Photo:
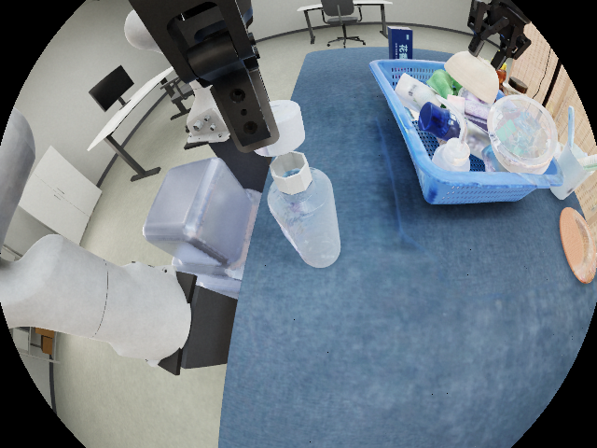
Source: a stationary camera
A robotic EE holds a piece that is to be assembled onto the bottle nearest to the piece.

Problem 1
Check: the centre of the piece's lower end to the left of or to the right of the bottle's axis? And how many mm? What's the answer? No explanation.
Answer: 0.2 mm right

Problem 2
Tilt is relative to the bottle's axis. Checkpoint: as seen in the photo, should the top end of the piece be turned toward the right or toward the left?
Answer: left

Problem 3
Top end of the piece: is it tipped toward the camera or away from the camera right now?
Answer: away

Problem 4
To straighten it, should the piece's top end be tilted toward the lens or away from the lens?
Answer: Toward the lens, 4.4 degrees.

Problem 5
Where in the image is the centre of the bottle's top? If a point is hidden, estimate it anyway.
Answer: (288, 164)

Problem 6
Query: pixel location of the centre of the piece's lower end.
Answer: (279, 141)

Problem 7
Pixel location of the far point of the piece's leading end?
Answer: (274, 129)

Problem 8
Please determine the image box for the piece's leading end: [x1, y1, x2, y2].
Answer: [253, 127, 305, 157]

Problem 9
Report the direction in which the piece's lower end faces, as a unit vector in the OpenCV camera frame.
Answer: [0.18, 0.56, 0.81]

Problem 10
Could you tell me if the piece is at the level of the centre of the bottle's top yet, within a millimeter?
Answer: No

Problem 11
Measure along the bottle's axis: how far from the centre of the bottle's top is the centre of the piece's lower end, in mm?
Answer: 21.0 mm

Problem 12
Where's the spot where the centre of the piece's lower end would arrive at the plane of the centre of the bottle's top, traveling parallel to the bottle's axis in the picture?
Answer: (288, 163)

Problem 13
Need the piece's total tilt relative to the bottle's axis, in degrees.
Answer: 6.7
